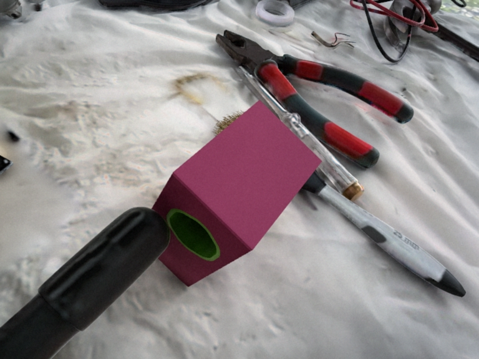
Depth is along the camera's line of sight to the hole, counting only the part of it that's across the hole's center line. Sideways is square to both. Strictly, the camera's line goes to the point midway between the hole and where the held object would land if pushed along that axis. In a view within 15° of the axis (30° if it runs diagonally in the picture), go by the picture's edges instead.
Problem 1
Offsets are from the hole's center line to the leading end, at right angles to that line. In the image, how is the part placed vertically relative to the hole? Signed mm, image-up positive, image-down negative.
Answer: +13 mm

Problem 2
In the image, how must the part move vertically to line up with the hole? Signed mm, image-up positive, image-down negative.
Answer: -13 mm

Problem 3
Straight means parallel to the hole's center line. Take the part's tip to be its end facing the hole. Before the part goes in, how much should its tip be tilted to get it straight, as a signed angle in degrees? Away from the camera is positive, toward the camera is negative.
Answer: +9°
